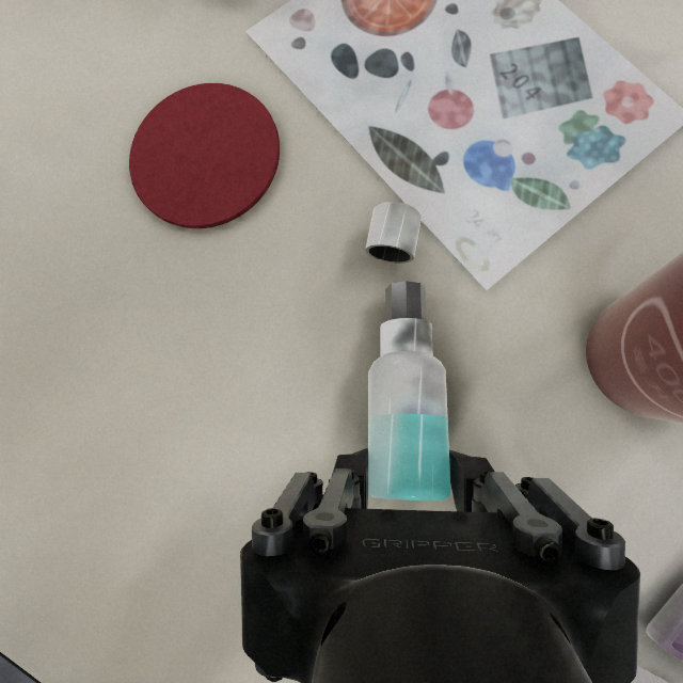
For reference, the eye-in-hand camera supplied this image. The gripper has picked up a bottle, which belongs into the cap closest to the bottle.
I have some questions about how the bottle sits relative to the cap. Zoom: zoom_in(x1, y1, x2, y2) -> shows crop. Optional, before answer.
zoom_in(230, 200, 490, 460)
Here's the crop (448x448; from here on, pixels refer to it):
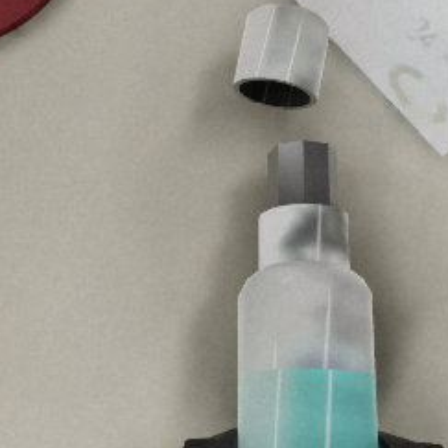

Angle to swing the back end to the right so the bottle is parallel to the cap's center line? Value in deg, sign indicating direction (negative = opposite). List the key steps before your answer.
Leading end at [301, 153]
50 mm back along its center line: [305, 322]
If it were straight, that would be at [270, 321]
The difference has a component of 33.1 px to the right
At about 3.62 px/mm, that's 33.1 / 3.62 = 9.1 mm
Its back end leans asin(9.1 / 50) = 10° that way, so its leading end points to the left
Final answer: -10

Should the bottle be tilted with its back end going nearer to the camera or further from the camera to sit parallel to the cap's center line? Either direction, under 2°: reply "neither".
further
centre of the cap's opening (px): [274, 94]
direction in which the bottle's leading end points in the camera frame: [0.02, -0.96, 0.27]
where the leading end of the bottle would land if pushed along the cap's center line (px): [311, 103]
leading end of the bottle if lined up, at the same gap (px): [264, 144]
